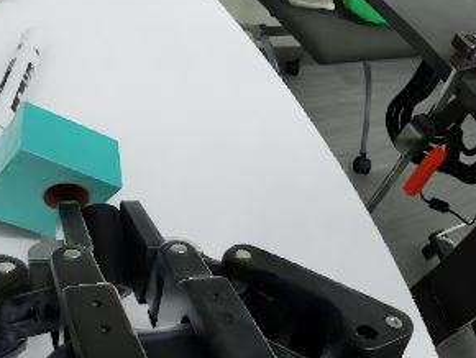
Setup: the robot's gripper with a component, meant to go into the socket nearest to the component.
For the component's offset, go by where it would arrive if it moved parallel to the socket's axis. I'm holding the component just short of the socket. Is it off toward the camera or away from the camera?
It's off toward the camera.

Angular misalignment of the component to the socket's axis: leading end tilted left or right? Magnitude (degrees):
left, 5 degrees

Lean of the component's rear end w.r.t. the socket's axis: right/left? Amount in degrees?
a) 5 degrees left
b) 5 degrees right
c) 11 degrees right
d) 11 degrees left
b

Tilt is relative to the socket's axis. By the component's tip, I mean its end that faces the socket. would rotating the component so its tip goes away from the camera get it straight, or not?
yes

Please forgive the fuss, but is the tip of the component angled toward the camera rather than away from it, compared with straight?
Yes

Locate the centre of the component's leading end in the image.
(97, 214)

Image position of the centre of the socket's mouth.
(66, 197)

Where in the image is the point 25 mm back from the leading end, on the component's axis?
(105, 275)

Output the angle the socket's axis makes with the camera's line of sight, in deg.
53 degrees

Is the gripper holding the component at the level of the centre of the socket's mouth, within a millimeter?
no

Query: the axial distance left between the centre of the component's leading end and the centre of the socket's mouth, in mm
11.6 mm

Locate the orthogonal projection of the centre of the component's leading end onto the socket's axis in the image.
(66, 221)

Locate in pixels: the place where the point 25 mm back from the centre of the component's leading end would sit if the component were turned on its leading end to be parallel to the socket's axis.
(99, 273)

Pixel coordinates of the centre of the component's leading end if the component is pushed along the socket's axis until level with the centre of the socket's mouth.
(96, 189)

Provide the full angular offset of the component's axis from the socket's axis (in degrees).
7 degrees

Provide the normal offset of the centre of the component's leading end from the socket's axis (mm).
13.0 mm
